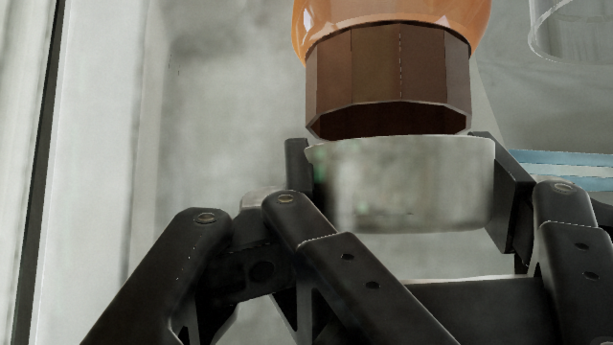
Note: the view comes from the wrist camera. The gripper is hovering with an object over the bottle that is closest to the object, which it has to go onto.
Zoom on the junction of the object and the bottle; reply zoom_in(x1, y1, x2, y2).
zoom_in(260, 30, 570, 340)
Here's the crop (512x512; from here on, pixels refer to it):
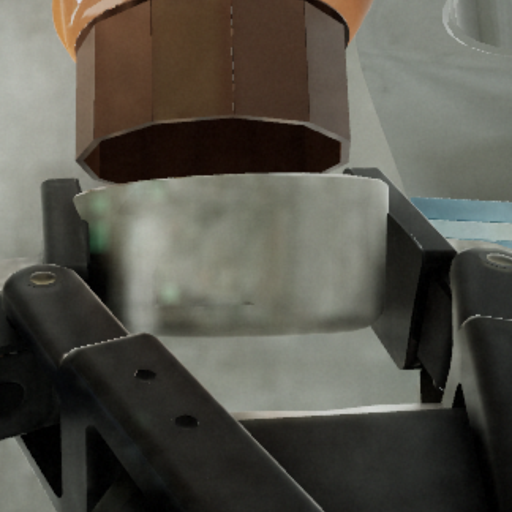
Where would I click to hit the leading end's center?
(225, 193)
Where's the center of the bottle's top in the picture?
(210, 162)
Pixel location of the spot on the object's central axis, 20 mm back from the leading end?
(229, 306)
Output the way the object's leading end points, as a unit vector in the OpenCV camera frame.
[-0.02, -1.00, 0.06]
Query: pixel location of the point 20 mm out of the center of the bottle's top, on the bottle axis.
(213, 275)
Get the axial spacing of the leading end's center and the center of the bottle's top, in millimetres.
5.1 mm
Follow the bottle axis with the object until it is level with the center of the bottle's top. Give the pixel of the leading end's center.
(225, 165)
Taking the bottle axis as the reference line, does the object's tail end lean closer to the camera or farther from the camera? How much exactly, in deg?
farther, 8°
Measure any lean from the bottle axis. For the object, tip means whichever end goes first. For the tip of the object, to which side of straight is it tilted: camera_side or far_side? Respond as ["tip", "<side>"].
["tip", "camera_side"]
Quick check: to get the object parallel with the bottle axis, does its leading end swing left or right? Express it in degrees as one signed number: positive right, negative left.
1
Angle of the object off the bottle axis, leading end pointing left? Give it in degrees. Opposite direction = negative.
1
